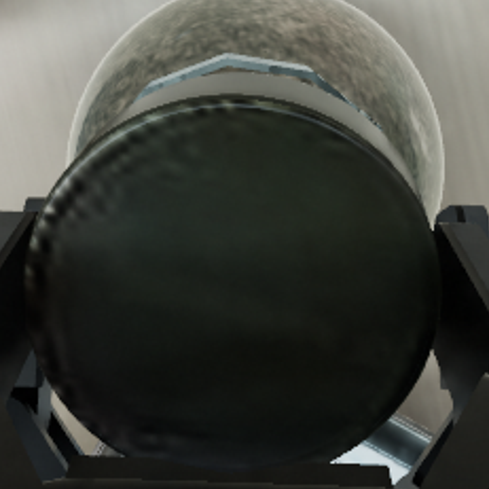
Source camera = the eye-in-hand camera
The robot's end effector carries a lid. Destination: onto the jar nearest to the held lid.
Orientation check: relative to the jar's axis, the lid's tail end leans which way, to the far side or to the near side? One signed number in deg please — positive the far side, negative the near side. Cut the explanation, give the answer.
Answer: +7.8
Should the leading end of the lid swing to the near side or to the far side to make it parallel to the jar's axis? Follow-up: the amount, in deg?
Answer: 7.8° to the far side
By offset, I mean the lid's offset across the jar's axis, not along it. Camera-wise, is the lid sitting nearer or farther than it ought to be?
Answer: farther
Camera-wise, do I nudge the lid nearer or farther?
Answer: nearer
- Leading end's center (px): [239, 256]
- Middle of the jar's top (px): [242, 225]
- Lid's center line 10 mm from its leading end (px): [239, 281]
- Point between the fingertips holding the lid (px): [236, 269]
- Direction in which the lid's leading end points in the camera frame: [0.01, -0.20, 0.98]
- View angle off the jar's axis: 14.4°
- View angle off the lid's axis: 24.1°
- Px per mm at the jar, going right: 5.5
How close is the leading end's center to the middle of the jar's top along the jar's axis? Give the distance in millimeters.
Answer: Unclear from nearly end-on: about 3 to 20 mm. A side view would help.
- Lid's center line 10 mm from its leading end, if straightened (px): [240, 273]
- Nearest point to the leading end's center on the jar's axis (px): [243, 232]
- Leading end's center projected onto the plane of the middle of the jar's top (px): [239, 248]
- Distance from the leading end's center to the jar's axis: 4 mm
